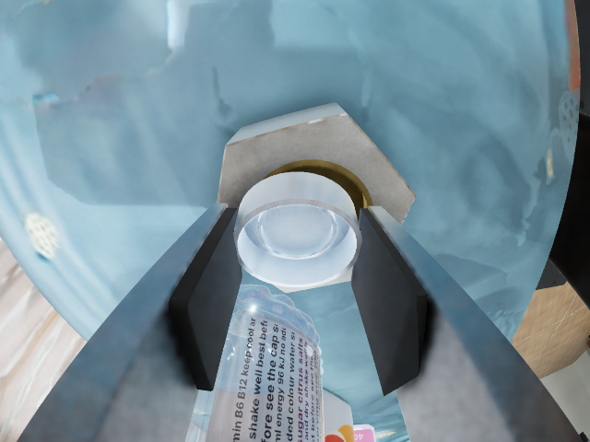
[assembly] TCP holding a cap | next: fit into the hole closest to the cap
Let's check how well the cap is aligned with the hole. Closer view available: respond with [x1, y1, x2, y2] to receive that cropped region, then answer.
[160, 90, 410, 340]
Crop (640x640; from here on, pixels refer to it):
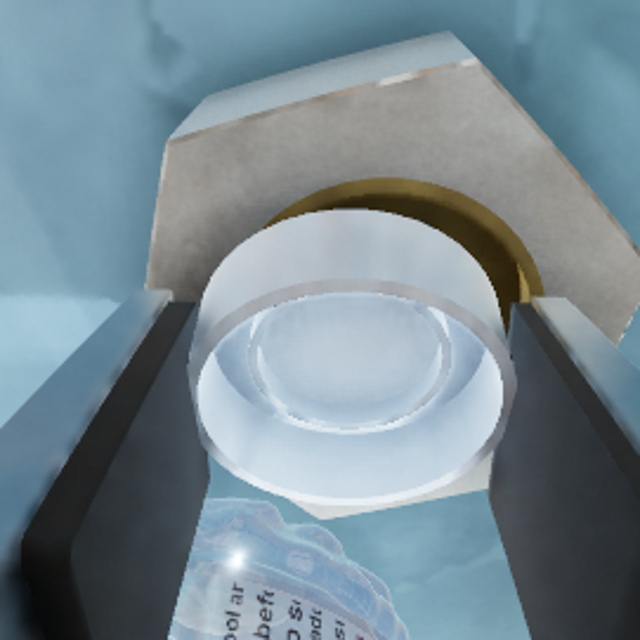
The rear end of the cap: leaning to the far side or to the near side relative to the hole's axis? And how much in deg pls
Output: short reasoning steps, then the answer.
Leading end at [349, 332]
10 mm back along its center line: [350, 396]
If it were straight, that would be at [348, 383]
The difference has a component of 14.3 px to the far side
At about 7.85 px/mm, that's 14.3 / 7.85 = 1.8 mm
Its rear end leans asin(1.8 / 10) = 10° that way, so its leading end points to the near side
So: far side, 10°
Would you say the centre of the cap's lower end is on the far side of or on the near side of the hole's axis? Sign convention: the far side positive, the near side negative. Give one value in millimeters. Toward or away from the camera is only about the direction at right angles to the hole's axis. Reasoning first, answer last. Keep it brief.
Leading end at [349, 332], hole at [385, 333]
Gap along the axis ≈ 5.2 mm
Pushed straight in, it lands at [350, 309]
Its miss has a component of 25.0 px to the near side
Scale that way ≈ 7.09 px/mm
Offset = 25.0 / 7.09 = 3.5 mm
So: -3.5
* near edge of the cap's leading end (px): [344, 203]
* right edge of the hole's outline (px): [531, 331]
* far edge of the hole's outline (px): [385, 447]
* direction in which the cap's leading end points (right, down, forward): [0.00, -0.67, 0.74]
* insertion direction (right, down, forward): [0.02, -0.53, 0.85]
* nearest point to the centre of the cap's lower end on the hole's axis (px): [386, 357]
